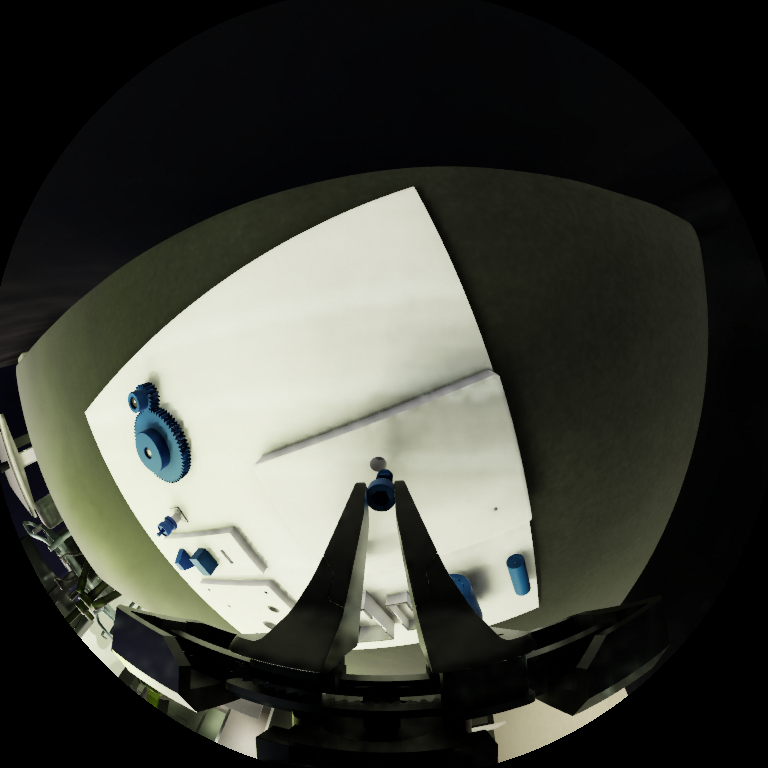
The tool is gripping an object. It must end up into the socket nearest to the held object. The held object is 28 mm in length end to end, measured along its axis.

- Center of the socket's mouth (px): [378, 464]
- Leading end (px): [384, 476]
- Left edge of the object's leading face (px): [376, 475]
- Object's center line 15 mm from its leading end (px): [382, 486]
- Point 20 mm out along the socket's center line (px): [375, 484]
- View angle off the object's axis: 19°
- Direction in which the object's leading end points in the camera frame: [0.07, 0.01, 1.00]
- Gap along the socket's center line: 9.7 mm
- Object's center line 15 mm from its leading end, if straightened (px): [383, 492]
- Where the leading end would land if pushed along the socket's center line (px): [385, 467]
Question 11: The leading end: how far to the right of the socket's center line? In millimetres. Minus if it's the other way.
4.1
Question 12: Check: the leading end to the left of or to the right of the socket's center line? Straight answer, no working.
Right
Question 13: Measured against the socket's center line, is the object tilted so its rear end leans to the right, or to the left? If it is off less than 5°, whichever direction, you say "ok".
ok
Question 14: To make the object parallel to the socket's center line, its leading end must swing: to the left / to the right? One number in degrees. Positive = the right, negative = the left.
-2
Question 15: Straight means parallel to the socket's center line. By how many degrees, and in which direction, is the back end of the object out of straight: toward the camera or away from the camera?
12°, toward the camera
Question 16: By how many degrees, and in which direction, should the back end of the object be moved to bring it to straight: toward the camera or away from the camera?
12°, away from the camera
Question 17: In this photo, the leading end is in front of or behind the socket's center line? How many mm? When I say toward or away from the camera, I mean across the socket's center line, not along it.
1.1 mm behind
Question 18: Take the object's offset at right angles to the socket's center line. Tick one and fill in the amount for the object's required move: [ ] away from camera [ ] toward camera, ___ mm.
Toward camera, 1.1 mm
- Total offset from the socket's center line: 4.2 mm
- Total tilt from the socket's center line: 12°
